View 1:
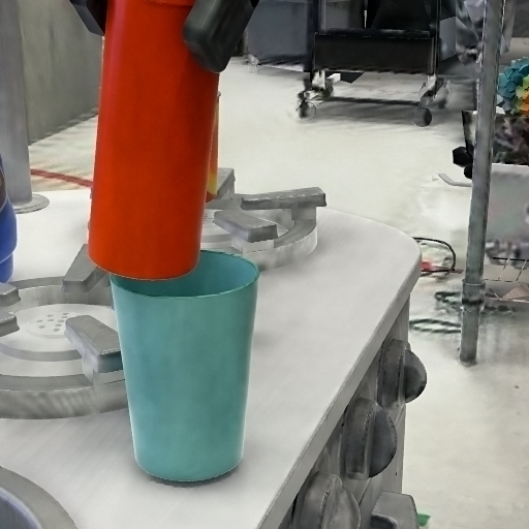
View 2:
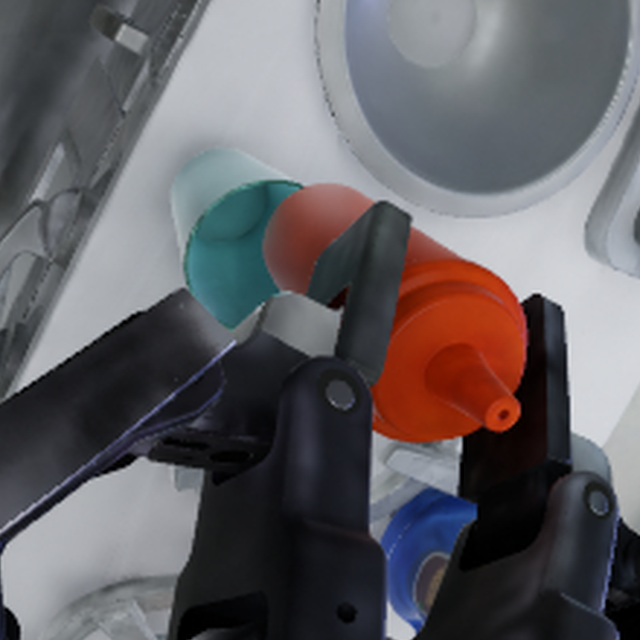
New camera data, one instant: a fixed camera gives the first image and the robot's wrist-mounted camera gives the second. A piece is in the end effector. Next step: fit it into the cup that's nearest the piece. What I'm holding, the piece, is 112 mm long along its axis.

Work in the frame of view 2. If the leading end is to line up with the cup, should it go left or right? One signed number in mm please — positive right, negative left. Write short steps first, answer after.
Leading end at (324, 242), cup at (268, 260)
Gap along the axis ≈ 7.9 mm
Pushed straight in, it lands at (315, 233)
Its miss has a component of 46.8 px right
Scale that way ≈ 3.37 px/mm
Offset = 46.8 / 3.37 = 13.9 mm
So: -13.9
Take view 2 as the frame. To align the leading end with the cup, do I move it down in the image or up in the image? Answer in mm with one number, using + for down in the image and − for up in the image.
+6.7
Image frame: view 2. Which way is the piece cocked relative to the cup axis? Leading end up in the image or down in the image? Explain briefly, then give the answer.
Leading end at (324, 242)
50 mm back along its center line: (377, 296)
If it were straight, that would be at (401, 315)
The difference has a component of 22.2 px up in the image
At about 4.04 px/mm, that's 22.2 / 4.04 = 5.5 mm
Its back end leans asin(5.5 / 50) = 6° that way, so its leading end points down in the image
So: Down
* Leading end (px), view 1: (143, 257)
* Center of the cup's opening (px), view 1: (185, 272)
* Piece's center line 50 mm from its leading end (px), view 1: (158, 104)
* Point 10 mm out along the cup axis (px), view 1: (184, 242)
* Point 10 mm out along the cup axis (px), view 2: (278, 273)
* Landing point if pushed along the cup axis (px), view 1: (144, 281)
